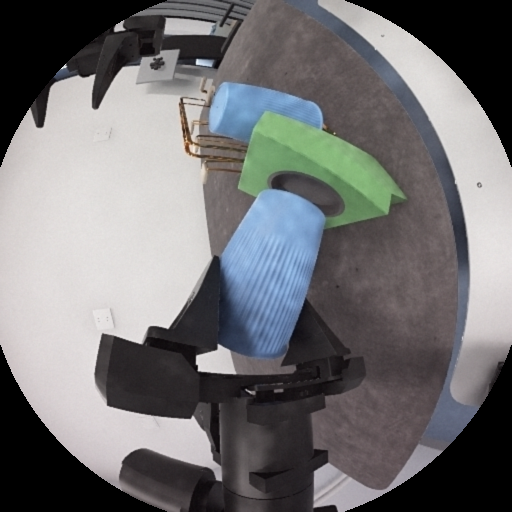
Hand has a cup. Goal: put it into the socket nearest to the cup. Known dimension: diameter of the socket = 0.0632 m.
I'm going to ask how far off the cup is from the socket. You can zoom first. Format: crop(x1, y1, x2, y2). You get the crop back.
crop(170, 120, 430, 380)
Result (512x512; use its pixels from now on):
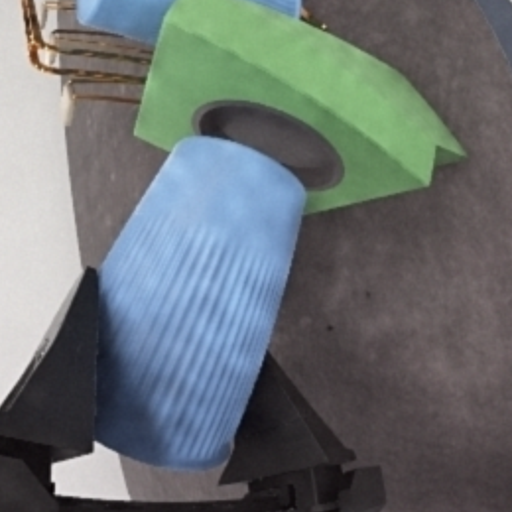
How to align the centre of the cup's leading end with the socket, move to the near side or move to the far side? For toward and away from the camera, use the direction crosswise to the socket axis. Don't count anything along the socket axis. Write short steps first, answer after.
Leading end at (241, 171), socket at (266, 151)
Gap along the axis ≈ 15.3 mm
Pushed straight in, it lands at (253, 141)
Its miss has a component of 4.3 px to the near side
Scale that way ≈ 1.02 px/mm
Offset = 4.3 / 1.02 = 4.2 mm
Answer: far side
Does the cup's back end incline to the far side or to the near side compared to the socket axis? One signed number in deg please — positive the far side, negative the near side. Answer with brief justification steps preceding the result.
If it were straight, the cup would be seen about 68° from end-on
It's seen about 71° from end-on
Its back end leans 71 - 68 = 3° to the far side, so its leading end points to the near side
Answer: 3
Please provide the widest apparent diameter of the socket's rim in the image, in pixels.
146 px
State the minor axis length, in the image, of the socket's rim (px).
65 px
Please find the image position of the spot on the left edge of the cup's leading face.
(177, 146)
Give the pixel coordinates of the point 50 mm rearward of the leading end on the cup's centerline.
(193, 284)
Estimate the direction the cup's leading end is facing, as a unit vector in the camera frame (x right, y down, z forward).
[0.40, -0.92, 0.02]
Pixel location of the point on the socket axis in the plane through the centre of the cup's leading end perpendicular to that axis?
(254, 181)
